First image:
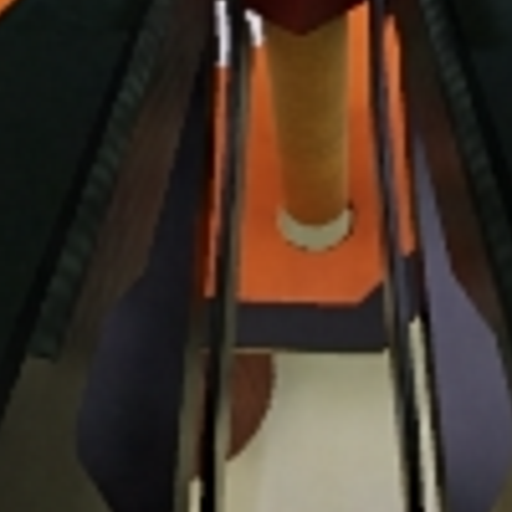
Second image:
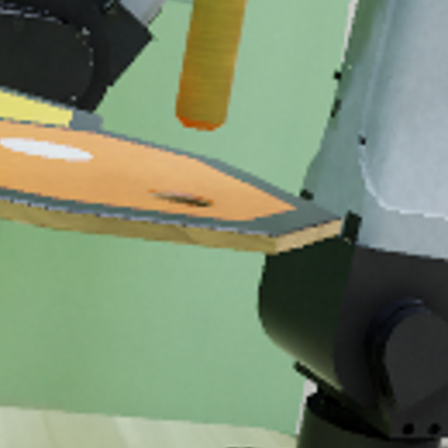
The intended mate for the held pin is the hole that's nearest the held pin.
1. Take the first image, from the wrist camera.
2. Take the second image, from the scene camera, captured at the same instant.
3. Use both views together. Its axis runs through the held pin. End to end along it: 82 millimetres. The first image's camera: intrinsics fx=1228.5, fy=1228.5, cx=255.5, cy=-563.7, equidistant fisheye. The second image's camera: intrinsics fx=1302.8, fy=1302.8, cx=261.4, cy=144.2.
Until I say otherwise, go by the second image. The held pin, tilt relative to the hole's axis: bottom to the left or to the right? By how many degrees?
1° right
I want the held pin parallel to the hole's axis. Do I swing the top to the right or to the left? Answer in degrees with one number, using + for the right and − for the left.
1
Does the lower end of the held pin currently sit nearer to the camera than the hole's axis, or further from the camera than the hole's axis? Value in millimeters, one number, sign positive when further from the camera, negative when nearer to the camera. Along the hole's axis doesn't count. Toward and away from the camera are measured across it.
-1.5
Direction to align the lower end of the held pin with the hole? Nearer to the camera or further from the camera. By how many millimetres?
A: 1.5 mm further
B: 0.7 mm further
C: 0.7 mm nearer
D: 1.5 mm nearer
A
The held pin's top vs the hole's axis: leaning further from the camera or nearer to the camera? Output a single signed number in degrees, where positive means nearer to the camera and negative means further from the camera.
0
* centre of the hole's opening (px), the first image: (315, 217)
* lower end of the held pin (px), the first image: (315, 202)
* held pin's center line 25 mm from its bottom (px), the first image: (311, 131)
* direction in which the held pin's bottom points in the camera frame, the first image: [0.06, 0.81, 0.58]
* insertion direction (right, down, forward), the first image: [0.05, 0.81, 0.58]
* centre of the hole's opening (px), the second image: (181, 198)
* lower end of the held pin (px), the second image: (198, 127)
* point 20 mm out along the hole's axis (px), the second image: (204, 70)
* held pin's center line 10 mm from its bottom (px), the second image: (209, 62)
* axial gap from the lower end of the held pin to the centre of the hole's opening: 11.4 mm
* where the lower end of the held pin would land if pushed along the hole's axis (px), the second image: (185, 201)
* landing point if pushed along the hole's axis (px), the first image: (316, 228)
